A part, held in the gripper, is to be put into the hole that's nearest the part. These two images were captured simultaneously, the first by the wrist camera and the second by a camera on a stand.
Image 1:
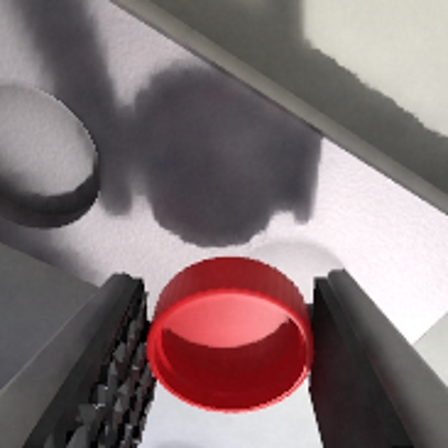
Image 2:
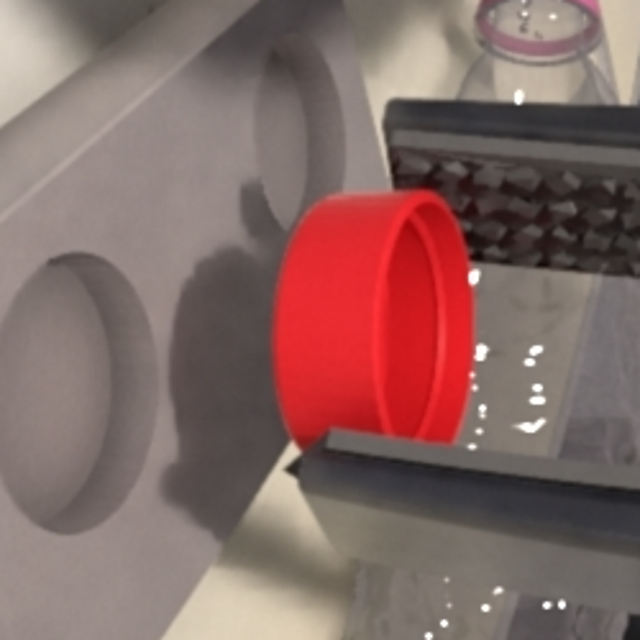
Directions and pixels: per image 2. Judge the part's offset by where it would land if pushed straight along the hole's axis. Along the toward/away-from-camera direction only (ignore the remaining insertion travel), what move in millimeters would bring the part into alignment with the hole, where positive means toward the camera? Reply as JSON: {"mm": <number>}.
{"mm": 13.8}
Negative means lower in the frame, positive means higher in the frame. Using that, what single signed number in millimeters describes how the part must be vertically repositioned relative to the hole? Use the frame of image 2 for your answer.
-7.5 mm
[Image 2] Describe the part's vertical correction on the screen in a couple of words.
Move it down
